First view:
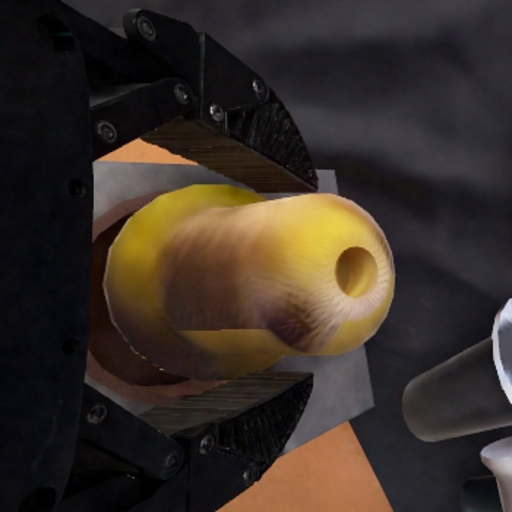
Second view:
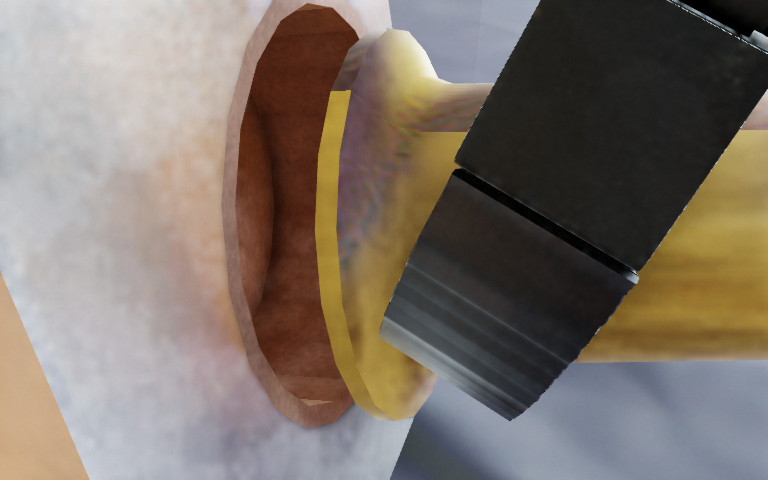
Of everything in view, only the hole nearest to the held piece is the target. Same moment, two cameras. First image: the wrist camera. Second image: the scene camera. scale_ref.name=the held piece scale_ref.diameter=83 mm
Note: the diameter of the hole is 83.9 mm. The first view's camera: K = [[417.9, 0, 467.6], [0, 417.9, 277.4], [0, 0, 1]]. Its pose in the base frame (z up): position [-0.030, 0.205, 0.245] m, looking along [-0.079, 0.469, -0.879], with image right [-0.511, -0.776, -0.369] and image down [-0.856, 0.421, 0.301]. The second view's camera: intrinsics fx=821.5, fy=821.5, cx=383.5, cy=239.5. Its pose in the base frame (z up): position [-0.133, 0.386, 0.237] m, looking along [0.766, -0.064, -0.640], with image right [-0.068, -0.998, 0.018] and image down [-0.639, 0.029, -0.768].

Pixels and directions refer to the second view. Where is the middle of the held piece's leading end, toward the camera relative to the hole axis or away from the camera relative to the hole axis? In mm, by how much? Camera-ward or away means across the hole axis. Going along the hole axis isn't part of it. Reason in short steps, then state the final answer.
The second view: leading end at [393, 225], hole at [333, 206]
The first view: leading end at [228, 282], hole at [202, 296]
Let g be the gap along the axis, d the offset away from the second view's camera, and s the offset downward in the second view
s ≈ 4.1 mm
In the second view it looks 13.2 mm out along the axis: 0.92 g + 0.39 d = 13.2
In the first view it looks -5.8 mm across the axis (down is positive): -0.95 d + 0.31 s = -5.8
Solving: g = 11.2 mm, d = 7.4 mm
Final answer: away, 7.4 mm

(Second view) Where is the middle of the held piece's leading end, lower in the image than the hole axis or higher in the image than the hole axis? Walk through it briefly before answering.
Leading end at [393, 225], hole at [333, 206]
Gap along the axis ≈ 11.3 mm
Pushed straight in, it lands at [346, 225]
Its miss has a component of 18.6 px down in the image
Scale that way ≈ 4.55 px/mm
Offset = 18.6 / 4.55 = 4.1 mm
Final answer: lower

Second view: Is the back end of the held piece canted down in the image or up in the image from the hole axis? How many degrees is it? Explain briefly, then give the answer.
Leading end at [393, 225]
50 mm back along its center line: [631, 222]
If it were straight, that would be at [631, 226]
The difference has a component of 4.1 px up in the image
At about 5.01 px/mm, that's 4.1 / 5.01 = 0.8 mm
Its back end leans asin(0.8 / 50) = 1° that way, so its leading end points down in the image
Final answer: up, 1°
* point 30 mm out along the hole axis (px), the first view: [233, 295]
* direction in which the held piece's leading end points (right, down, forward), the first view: [-0.79, 0.04, 0.61]
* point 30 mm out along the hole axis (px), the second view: [469, 205]
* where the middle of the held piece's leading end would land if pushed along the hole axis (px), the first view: [217, 283]

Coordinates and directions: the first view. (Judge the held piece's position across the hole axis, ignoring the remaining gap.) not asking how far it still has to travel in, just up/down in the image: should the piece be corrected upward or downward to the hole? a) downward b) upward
a
